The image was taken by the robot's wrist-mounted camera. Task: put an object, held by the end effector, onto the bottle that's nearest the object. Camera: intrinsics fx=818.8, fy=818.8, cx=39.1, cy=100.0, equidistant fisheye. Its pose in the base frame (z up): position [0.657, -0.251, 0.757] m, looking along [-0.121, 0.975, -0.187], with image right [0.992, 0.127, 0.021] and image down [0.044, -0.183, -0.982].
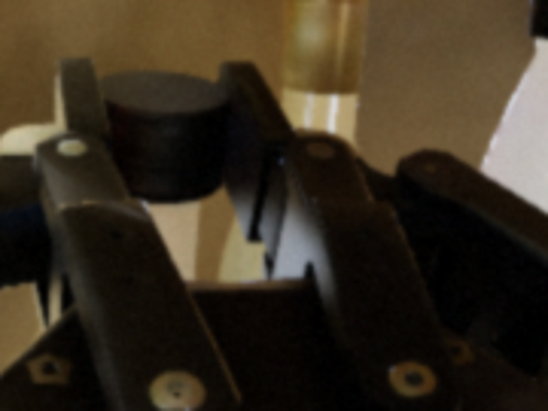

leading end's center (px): [153, 174]
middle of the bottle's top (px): [142, 200]
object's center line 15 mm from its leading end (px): [159, 107]
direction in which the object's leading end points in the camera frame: [-0.02, 0.95, 0.32]
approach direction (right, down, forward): [-0.02, 0.98, 0.19]
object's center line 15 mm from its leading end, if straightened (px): [157, 105]
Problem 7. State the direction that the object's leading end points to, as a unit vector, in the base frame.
[-0.02, 0.14, -0.99]
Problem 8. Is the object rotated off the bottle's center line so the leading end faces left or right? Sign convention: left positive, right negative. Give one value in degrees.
1.3
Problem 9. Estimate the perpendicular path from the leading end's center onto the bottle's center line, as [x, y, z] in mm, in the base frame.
[-2.1, 2.5, 0.0]
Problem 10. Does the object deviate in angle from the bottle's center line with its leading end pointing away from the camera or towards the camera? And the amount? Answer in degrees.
away, 7.8°
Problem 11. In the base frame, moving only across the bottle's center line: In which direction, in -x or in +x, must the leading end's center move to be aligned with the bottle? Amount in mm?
-x, 2.1 mm
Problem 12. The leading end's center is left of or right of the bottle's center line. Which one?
right
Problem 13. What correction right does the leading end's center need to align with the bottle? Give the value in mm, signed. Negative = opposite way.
-2.2
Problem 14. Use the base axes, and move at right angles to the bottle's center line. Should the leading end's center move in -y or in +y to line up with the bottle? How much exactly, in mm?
+y, 2.5 mm
